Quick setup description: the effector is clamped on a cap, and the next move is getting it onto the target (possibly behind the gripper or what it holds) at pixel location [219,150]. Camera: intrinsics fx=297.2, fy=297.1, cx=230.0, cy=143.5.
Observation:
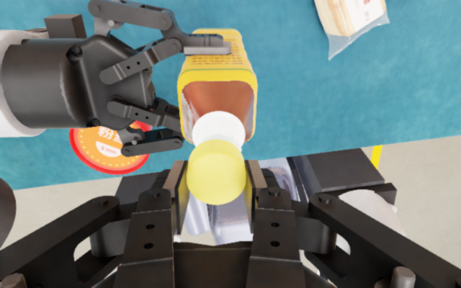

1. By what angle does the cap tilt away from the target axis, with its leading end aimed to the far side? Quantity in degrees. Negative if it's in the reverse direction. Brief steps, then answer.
Leading end at [216, 165]
10 mm back along its center line: [216, 173]
If it were straight, that would be at [216, 176]
The difference has a component of 2.7 px to the near side
At about 1.51 px/mm, that's 2.7 / 1.51 = 1.8 mm
Its rear end leans asin(1.8 / 10) = 10° that way, so its leading end points to the far side
Final answer: 10

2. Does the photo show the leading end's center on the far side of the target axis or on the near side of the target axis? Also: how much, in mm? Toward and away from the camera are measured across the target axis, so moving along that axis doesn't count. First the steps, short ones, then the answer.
Leading end at [216, 165], target at [219, 150]
Gap along the axis ≈ 8.1 mm
Pushed straight on, it lands at [216, 156]
Its miss has a component of 5.8 px to the far side
Scale that way ≈ 1.45 px/mm
Offset = 5.8 / 1.45 = 4.0 mm
Final answer: 4.0 mm to the far side

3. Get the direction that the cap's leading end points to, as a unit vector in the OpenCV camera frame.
[-0.05, -0.37, 0.93]
